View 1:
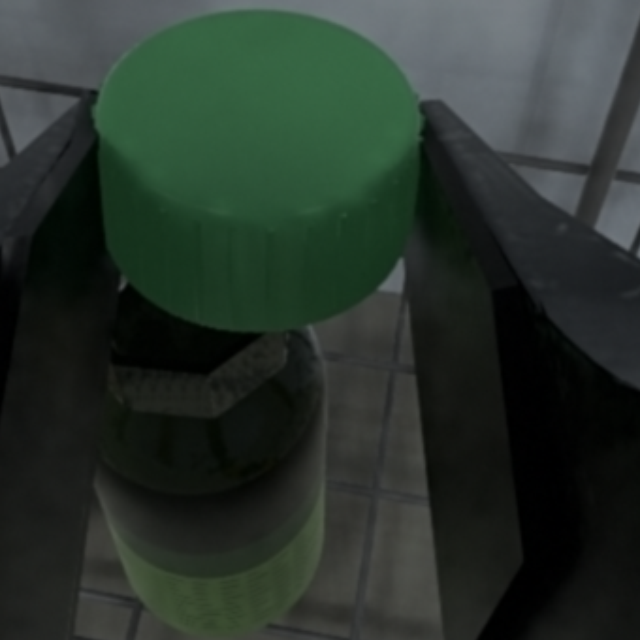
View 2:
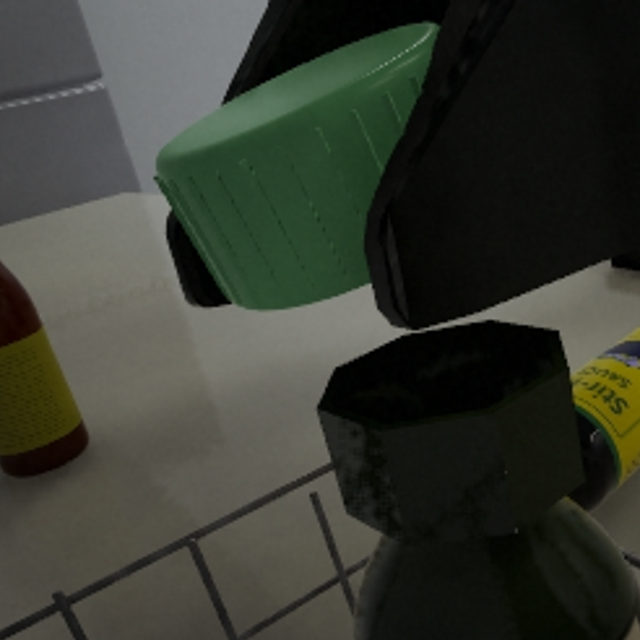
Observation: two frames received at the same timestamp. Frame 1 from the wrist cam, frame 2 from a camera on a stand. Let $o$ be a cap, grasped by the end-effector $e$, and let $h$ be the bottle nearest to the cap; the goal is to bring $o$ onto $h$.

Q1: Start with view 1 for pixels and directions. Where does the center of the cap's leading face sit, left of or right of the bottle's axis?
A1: Right
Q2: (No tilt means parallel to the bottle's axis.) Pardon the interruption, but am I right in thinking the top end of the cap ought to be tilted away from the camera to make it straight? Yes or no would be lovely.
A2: No
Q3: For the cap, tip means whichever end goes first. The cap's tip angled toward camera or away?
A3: toward
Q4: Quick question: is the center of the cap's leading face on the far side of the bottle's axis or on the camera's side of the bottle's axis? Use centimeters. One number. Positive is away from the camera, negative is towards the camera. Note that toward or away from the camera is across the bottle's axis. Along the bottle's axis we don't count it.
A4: -0.32
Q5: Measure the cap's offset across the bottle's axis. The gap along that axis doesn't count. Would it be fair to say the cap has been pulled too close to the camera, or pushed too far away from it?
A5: pulled
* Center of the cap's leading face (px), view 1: (257,212)
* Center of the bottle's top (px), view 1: (181,266)
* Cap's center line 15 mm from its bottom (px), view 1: (258,118)
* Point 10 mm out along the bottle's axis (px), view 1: (174,228)
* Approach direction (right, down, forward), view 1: [0.00, 0.59, 0.81]
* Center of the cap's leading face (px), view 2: (360,228)
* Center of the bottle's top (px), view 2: (440,366)
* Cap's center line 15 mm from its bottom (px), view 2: (305,112)
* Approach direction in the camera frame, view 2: [0.20, 0.90, 0.38]
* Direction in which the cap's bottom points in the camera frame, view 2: [0.38, 0.79, 0.49]
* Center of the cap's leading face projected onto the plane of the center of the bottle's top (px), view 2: (389,351)
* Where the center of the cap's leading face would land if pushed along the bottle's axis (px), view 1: (261,277)
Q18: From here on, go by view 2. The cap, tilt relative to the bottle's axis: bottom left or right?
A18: Right
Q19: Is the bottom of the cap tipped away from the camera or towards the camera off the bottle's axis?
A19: Away
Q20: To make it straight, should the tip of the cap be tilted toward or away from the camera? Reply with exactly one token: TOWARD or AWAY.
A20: TOWARD
